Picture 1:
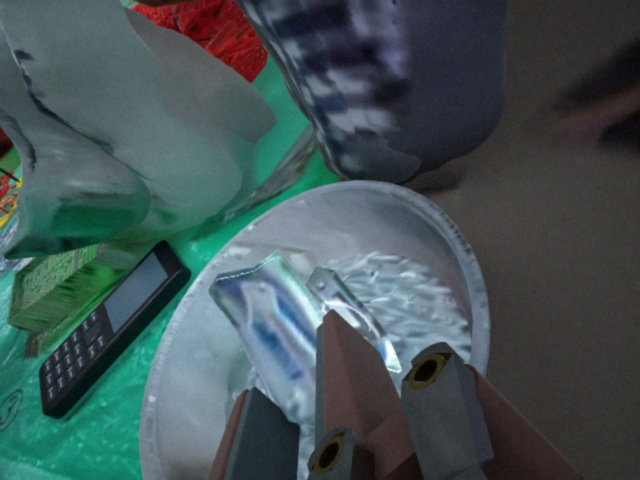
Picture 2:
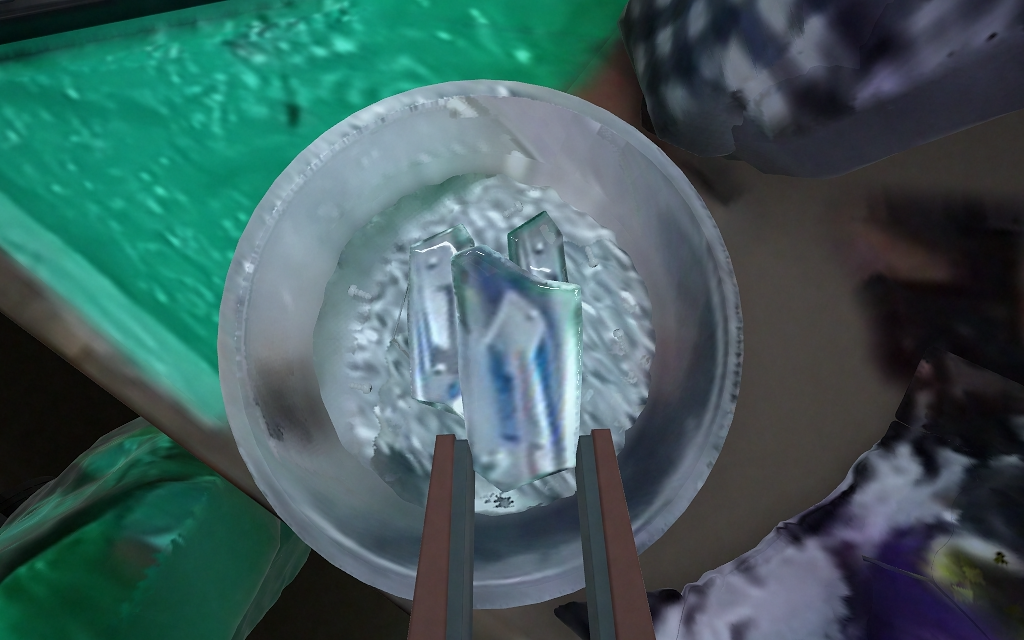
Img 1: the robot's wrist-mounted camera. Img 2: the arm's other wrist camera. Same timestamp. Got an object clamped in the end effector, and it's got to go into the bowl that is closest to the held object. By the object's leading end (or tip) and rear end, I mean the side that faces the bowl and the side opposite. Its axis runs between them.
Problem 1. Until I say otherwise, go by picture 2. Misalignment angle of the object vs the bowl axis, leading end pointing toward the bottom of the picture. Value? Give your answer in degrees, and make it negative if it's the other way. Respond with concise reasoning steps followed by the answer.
Leading end at (519, 390)
10 mm back along its center line: (520, 404)
If it were straight, that would be at (524, 392)
The difference has a component of 12.1 px toward the bottom of the picture
At about 4.37 px/mm, that's 12.1 / 4.37 = 2.8 mm
Its rear end leans asin(2.8 / 10) = 16° that way, so its leading end points toward the top of the picture
Final answer: -16

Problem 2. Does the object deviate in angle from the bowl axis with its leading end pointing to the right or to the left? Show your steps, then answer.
Leading end at (519, 390)
10 mm back along its center line: (520, 404)
If it were straight, that would be at (524, 392)
The difference has a component of 3.2 px to the left
At about 4.31 px/mm, that's 3.2 / 4.31 = 0.7 mm
Its rear end leans asin(0.7 / 10) = 4° that way, so its leading end points to the right
Final answer: Right

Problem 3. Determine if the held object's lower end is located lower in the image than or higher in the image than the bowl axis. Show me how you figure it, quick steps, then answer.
Leading end at (519, 390), bowl at (492, 332)
Gap along the axis ≈ 13.1 mm
Pushed straight in, it lands at (514, 388)
Its miss has a component of 55.1 px toward the bottom of the picture
Scale that way ≈ 3.64 px/mm
Offset = 55.1 / 3.64 = 15.1 mm
Final answer: Lower

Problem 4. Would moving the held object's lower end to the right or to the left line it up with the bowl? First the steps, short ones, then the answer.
Leading end at (519, 390), bowl at (492, 332)
Gap along the axis ≈ 13.1 mm
Pushed straight in, it lands at (514, 388)
Its miss has a component of 21.8 px to the right
Scale that way ≈ 3.62 px/mm
Offset = 21.8 / 3.62 = 6.0 mm
Final answer: Left
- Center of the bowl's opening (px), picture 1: (286, 336)
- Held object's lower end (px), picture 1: (290, 342)
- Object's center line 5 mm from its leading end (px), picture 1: (281, 339)
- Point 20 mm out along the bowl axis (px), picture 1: (252, 311)
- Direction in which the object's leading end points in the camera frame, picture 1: [0.47, 0.33, 0.82]
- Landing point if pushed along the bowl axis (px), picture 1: (311, 358)

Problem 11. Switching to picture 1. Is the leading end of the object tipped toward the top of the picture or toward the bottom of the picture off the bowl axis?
Up
